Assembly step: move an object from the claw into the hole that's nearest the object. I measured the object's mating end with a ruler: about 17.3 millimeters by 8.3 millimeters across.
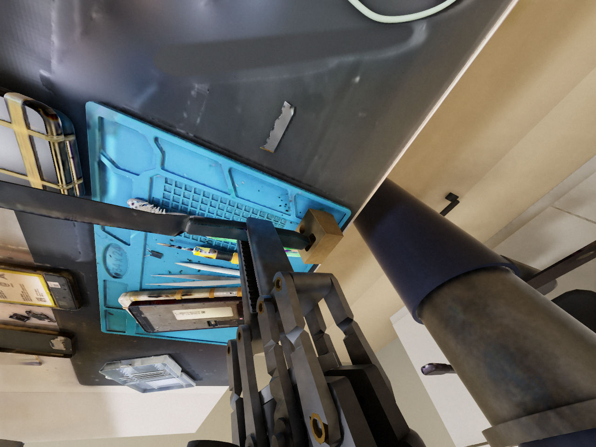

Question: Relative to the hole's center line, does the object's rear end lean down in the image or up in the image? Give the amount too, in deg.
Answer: 3° up
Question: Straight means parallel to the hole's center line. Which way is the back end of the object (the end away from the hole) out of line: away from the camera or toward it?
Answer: Away from the camera
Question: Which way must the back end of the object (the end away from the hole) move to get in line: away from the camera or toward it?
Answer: Toward it
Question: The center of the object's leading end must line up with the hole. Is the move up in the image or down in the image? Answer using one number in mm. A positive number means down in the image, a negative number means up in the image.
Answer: -0.2
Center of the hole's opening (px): (309, 242)
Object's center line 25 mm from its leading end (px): (285, 238)
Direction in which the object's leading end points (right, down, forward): [0.83, 0.19, 0.53]
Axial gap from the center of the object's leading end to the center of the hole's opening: 0.8 mm
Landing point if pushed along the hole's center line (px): (308, 242)
